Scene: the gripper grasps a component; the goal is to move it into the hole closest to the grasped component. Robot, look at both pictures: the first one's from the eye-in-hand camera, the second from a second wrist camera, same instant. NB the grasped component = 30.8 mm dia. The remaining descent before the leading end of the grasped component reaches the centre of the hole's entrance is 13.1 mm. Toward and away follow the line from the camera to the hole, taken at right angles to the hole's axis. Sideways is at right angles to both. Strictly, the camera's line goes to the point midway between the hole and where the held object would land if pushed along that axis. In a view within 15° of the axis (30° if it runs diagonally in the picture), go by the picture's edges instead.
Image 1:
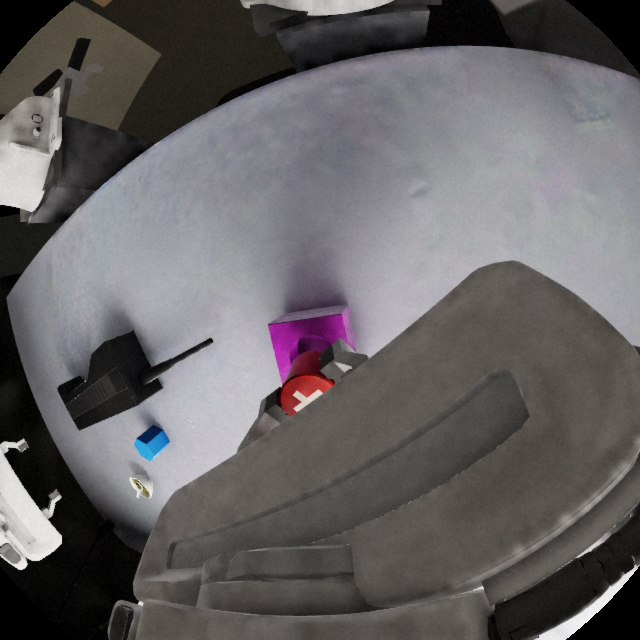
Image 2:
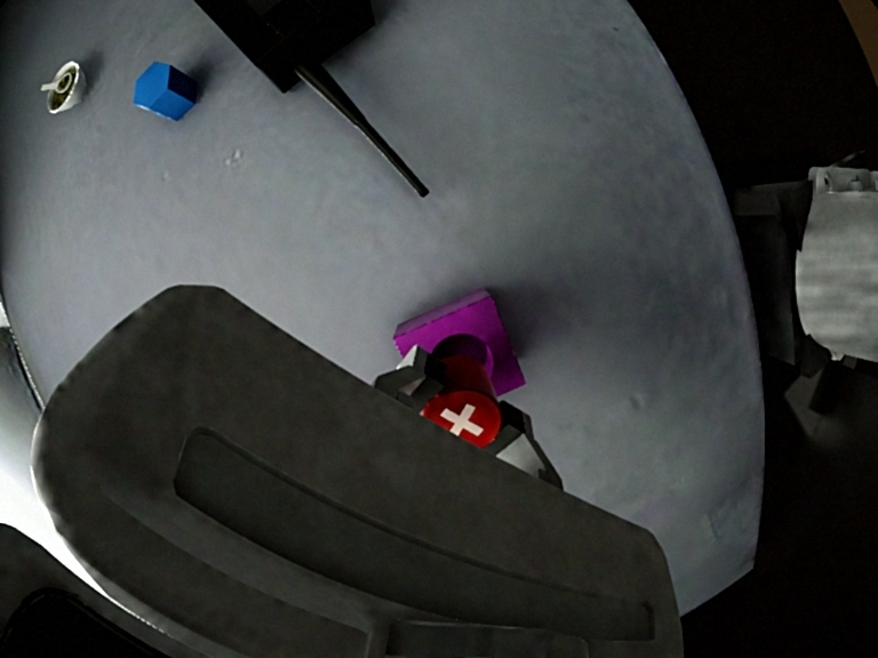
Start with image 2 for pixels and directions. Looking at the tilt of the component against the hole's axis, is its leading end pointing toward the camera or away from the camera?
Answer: Toward
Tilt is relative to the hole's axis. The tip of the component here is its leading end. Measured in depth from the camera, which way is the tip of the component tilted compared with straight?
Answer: Toward the camera
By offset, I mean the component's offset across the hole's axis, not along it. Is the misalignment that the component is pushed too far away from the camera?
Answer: Yes
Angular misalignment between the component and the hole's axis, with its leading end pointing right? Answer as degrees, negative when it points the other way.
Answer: 2
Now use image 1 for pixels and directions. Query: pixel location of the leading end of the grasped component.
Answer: [315, 374]
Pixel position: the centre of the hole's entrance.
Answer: [313, 358]
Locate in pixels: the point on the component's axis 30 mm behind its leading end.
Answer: [309, 400]
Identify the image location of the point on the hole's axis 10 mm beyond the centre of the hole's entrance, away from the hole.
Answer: [309, 364]
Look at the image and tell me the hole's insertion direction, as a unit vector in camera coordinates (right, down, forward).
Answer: [0.20, -0.23, 0.95]
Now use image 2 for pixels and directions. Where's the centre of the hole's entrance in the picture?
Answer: [461, 365]
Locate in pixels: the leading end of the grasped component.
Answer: [456, 386]
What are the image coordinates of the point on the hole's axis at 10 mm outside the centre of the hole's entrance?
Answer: [463, 372]
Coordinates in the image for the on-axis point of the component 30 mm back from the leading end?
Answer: [462, 422]
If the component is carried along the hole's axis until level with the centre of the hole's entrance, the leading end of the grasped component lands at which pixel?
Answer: [454, 376]
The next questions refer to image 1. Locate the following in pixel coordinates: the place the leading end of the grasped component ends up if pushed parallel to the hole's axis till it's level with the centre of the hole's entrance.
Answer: [320, 365]
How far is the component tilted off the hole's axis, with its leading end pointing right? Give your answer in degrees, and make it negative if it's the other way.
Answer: -7
